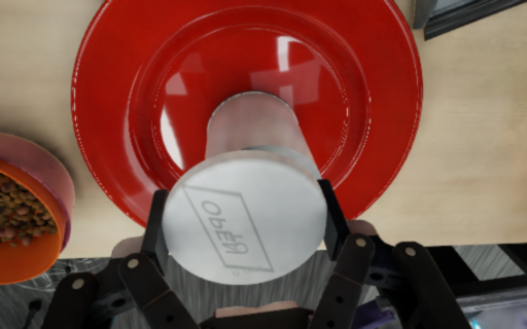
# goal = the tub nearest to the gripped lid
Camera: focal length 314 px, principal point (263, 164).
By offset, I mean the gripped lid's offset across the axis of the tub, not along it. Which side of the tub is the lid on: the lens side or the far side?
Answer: the lens side
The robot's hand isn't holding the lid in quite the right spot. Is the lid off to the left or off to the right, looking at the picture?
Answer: It's off to the left.
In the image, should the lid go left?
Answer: No
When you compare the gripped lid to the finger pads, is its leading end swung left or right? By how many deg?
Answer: 0°
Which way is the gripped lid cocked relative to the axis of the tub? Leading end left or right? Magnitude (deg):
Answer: left, 1°
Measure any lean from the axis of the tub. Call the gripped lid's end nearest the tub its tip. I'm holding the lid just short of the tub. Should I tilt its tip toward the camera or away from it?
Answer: Toward the camera.
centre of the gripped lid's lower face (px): (246, 219)
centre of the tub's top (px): (263, 198)
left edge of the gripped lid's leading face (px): (166, 231)
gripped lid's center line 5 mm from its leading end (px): (247, 226)
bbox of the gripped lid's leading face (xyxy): [164, 149, 324, 272]
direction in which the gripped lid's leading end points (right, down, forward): [-0.12, -0.52, 0.85]
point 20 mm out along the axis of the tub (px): (267, 221)
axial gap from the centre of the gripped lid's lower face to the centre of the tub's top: 29 mm
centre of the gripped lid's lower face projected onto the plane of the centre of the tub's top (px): (243, 184)
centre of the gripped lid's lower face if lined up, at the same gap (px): (269, 233)
